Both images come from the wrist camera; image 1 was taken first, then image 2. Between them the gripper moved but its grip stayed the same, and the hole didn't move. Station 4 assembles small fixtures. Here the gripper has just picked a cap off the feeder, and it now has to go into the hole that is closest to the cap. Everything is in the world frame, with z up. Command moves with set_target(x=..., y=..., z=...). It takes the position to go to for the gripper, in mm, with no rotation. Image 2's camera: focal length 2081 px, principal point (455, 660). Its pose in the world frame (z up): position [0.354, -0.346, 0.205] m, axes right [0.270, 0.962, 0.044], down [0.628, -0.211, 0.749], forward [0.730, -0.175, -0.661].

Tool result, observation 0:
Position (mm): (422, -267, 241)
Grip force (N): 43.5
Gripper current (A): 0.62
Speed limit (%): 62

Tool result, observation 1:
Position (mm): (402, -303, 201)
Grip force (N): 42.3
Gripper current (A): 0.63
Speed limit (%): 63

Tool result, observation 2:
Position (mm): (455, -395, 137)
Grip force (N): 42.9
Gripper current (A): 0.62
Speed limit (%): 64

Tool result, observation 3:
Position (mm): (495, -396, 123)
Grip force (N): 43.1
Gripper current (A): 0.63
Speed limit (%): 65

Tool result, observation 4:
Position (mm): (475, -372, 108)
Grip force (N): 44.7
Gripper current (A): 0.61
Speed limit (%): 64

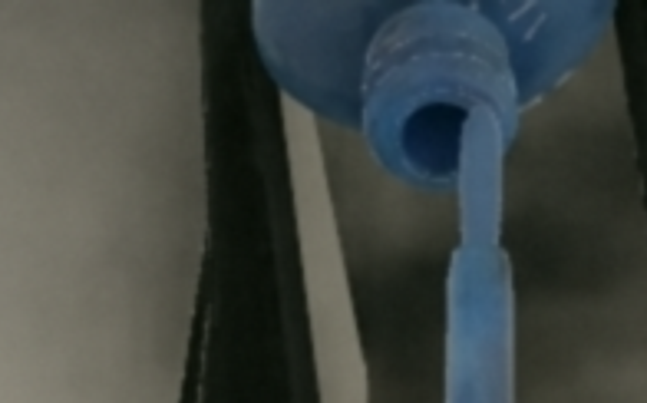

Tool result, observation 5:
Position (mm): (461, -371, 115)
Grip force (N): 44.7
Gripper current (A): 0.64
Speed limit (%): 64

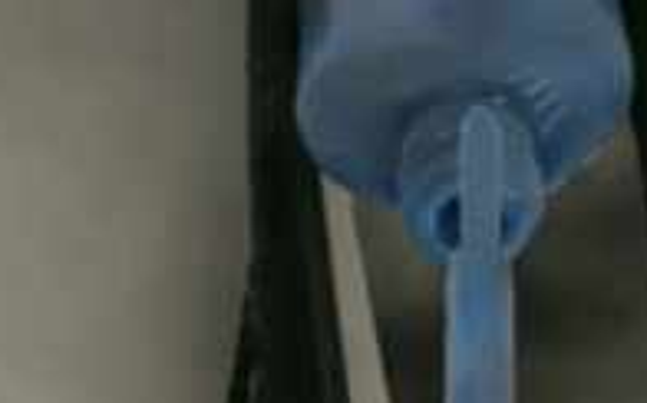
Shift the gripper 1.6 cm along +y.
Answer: set_target(x=461, y=-355, z=115)

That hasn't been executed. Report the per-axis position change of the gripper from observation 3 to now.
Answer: (-34, 25, -8)
